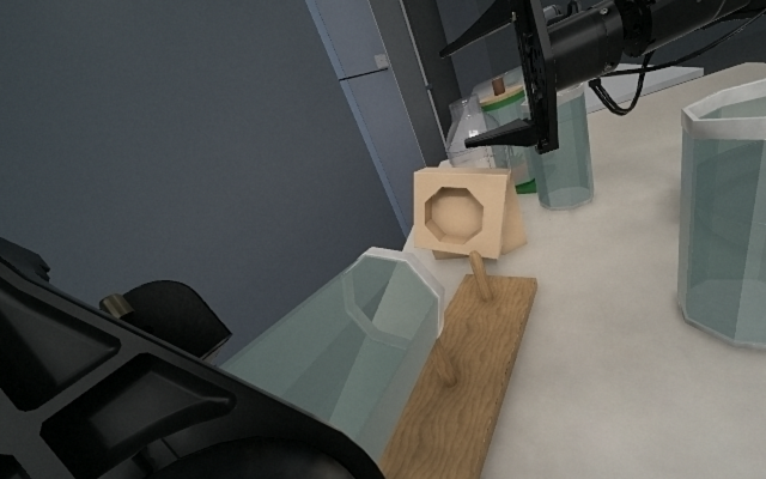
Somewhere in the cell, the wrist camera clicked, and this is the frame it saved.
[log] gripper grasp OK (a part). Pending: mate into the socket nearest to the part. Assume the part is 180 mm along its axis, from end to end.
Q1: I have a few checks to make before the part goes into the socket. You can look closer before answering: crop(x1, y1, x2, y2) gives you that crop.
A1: crop(270, 110, 590, 430)
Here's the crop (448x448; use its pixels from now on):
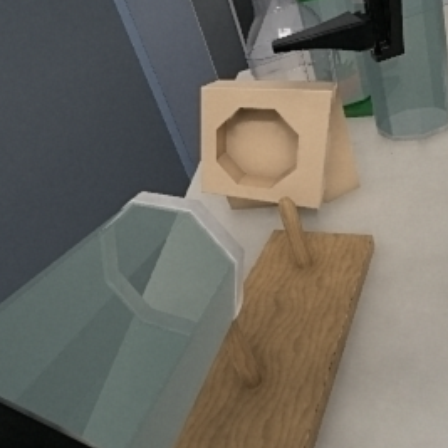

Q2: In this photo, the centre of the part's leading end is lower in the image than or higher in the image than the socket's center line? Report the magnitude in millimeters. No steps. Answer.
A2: Lower, 4.7 mm

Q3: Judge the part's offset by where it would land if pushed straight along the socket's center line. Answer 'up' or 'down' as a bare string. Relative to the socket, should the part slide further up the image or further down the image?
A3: up

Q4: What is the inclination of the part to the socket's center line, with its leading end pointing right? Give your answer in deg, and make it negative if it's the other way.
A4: 0

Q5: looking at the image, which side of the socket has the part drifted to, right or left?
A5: right

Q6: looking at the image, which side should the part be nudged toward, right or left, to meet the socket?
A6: left
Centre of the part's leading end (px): (173,261)
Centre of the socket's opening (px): (254,148)
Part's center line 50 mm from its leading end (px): (125,318)
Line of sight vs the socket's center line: 21°
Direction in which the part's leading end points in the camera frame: [0.45, -0.35, 0.82]
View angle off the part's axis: 41°

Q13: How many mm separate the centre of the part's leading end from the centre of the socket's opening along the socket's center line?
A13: Can't tell exactly at this size: probably 194 to 236 mm. A closer look would settle it.
